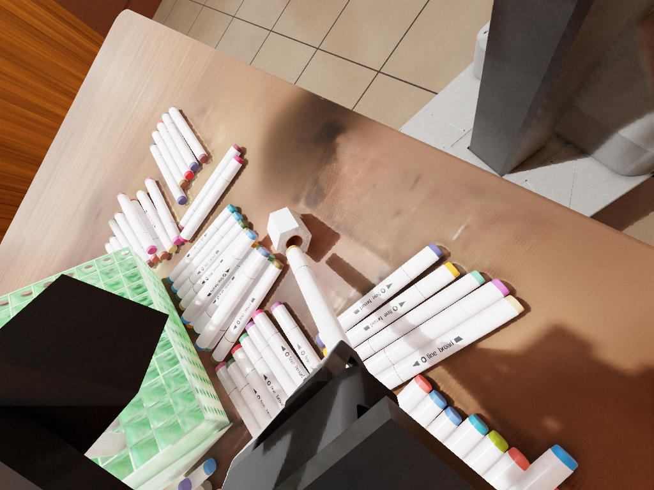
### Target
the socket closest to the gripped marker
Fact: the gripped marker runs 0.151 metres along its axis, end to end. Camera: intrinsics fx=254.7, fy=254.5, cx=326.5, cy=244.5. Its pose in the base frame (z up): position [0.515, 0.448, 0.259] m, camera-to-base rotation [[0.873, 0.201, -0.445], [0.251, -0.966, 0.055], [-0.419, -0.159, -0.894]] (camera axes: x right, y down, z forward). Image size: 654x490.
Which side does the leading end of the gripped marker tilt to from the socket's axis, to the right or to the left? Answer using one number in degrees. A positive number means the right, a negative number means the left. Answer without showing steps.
1
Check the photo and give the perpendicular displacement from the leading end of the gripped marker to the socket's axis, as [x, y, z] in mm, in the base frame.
[3.0, 5.7, 0.7]
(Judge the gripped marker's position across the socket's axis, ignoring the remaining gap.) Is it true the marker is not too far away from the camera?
No
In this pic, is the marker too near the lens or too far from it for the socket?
Too far
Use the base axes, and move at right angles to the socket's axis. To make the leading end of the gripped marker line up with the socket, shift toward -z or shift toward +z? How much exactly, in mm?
1 mm +z
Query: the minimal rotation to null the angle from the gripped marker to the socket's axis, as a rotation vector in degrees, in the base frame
[0, 0, 1]
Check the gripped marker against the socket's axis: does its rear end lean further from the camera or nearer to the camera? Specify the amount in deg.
0°
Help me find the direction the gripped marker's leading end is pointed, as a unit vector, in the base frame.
[-0.77, 0.47, -0.43]
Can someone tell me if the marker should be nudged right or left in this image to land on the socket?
It should be nudged right.
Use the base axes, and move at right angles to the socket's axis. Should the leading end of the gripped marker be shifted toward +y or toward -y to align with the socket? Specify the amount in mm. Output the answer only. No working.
6 mm +y
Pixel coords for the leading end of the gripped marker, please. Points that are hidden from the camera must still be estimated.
[292, 250]
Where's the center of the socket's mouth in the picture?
[294, 243]
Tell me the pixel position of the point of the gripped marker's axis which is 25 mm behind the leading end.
[299, 265]
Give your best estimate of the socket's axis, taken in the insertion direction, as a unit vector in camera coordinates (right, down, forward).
[-0.38, -0.53, 0.76]
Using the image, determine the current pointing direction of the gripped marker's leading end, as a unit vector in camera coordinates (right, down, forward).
[-0.37, -0.54, 0.75]
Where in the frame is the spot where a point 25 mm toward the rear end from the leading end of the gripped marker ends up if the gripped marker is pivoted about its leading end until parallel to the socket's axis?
[299, 265]
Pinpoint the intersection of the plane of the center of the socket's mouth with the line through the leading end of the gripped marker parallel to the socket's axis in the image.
[290, 247]
